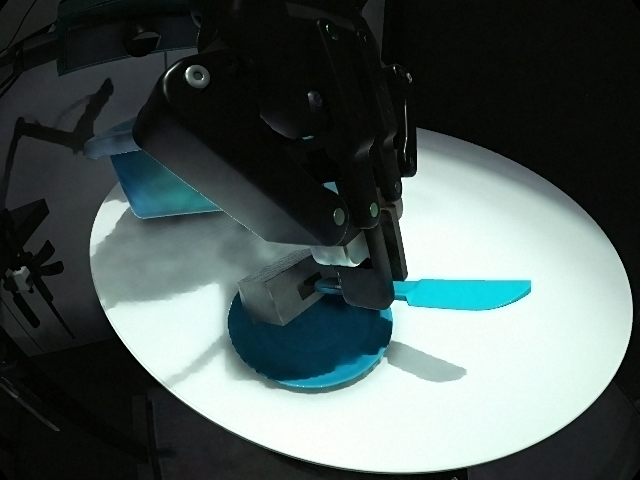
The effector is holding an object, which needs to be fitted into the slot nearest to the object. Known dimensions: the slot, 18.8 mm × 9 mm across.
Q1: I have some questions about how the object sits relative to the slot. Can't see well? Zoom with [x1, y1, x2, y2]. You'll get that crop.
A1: [260, 240, 360, 340]
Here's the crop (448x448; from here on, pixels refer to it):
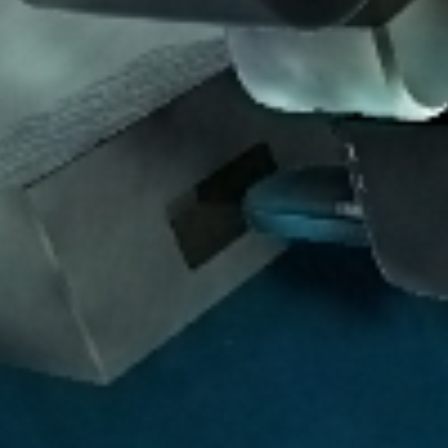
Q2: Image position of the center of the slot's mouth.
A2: (229, 203)
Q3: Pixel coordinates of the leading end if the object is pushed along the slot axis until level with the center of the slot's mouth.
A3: (240, 195)
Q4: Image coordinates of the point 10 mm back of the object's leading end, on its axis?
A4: (321, 200)
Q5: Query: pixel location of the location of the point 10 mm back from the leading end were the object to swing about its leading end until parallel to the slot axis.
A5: (317, 194)
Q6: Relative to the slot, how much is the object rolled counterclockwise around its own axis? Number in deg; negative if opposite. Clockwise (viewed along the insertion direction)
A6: 0
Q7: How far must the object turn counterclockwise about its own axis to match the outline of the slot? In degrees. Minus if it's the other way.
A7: 0
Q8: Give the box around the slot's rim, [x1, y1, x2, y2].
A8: [162, 137, 289, 274]
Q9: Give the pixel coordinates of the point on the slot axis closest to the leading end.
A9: (245, 203)
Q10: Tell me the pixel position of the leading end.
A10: (257, 195)
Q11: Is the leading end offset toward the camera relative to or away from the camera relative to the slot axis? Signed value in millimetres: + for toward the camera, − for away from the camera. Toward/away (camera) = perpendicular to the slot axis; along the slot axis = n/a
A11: -1.9
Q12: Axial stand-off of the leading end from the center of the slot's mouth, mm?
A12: 2.9 mm
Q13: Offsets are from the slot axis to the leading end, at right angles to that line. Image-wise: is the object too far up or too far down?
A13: Too far up
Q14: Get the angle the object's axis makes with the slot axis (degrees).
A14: 6°
